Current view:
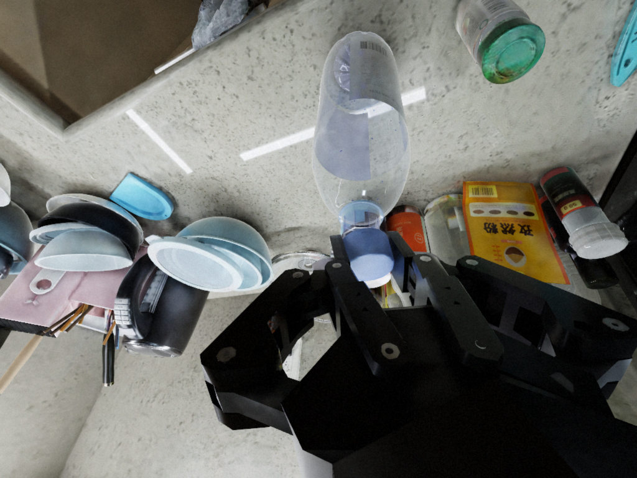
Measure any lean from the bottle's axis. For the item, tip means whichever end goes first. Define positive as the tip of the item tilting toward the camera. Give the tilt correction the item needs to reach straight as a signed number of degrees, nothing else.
4
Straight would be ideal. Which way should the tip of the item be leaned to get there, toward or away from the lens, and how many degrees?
Toward the lens, 4°
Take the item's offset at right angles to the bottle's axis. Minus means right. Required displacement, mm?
2 mm
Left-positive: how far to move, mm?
2 mm
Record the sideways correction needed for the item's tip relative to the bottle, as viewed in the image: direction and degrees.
Right, 8°
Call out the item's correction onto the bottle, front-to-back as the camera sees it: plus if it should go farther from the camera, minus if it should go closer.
+2 mm
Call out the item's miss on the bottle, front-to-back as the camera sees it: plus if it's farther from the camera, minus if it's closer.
-2 mm
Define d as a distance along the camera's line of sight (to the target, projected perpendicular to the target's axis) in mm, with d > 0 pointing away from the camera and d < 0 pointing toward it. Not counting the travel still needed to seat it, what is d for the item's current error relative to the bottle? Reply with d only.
-2
